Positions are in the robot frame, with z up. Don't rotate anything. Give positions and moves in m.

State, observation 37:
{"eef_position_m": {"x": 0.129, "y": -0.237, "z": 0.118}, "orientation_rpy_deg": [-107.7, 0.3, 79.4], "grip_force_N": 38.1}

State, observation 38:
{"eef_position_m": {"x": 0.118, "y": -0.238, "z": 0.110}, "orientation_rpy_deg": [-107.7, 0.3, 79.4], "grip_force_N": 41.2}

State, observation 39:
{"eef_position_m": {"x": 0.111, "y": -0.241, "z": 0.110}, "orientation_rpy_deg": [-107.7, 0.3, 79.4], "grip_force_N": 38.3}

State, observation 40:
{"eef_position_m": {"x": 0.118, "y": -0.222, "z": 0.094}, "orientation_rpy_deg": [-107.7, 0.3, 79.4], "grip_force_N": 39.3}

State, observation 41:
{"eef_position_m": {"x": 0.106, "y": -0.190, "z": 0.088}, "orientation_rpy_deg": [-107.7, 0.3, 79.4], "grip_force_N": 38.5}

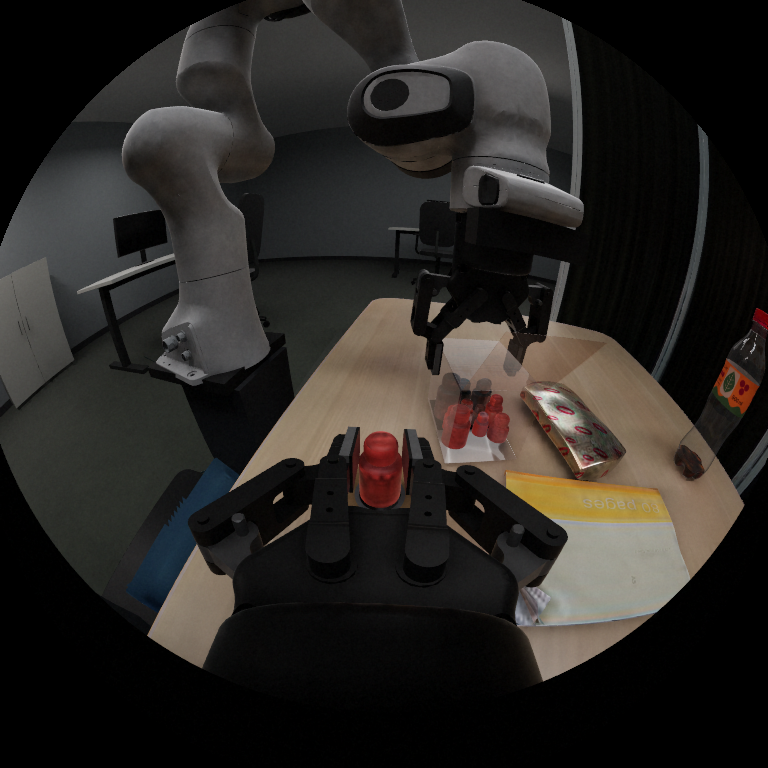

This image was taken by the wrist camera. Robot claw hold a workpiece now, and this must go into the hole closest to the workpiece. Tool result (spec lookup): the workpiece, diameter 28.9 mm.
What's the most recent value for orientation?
[-107.7, 0.3, 79.4]
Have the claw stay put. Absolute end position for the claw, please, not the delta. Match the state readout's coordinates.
{"x": 0.106, "y": -0.190, "z": 0.088}
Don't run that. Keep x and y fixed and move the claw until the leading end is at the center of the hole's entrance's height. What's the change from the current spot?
{"x": 0.000, "y": 0.000, "z": -0.008}
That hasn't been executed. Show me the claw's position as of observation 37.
{"x": 0.129, "y": -0.237, "z": 0.118}
